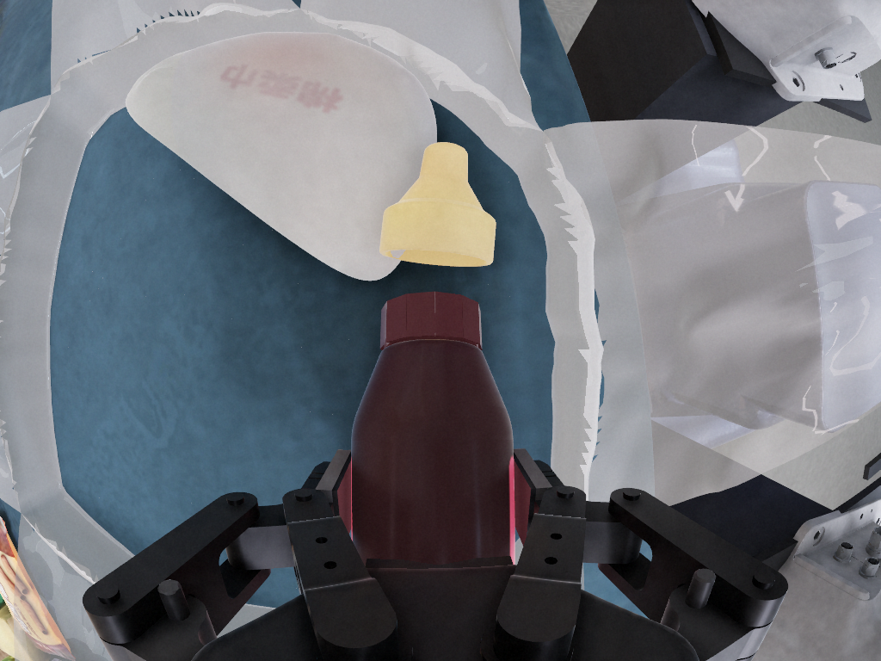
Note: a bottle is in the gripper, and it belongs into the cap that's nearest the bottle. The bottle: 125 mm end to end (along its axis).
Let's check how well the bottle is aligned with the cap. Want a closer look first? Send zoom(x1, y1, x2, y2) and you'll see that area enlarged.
zoom(190, 121, 730, 661)
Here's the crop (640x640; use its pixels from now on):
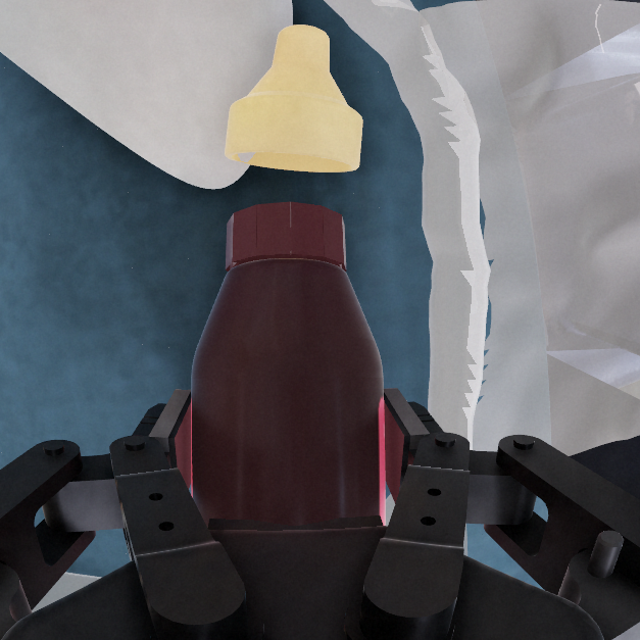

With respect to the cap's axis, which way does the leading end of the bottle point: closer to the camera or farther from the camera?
farther

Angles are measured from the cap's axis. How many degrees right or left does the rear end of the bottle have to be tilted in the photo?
5° left.

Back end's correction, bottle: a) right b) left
b

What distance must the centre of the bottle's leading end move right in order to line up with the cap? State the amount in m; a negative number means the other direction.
0.000

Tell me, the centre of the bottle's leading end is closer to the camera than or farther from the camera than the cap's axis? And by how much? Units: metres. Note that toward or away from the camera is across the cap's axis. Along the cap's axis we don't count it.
Can't tell exactly from this view: probably between 0.006 m closer and 0.005 m farther. I'd look again from closer, or from another side.

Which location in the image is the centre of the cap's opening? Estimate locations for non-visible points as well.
(291, 162)

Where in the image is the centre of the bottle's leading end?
(286, 224)

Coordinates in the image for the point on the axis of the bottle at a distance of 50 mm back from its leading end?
(287, 385)

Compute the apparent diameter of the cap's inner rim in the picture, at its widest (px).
120 px

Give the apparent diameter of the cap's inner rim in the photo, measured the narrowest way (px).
16 px

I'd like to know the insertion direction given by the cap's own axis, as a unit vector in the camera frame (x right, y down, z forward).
[0.09, -0.99, -0.04]

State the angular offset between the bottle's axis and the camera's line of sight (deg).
70°

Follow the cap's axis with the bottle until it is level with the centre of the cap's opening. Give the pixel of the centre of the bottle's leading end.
(291, 162)
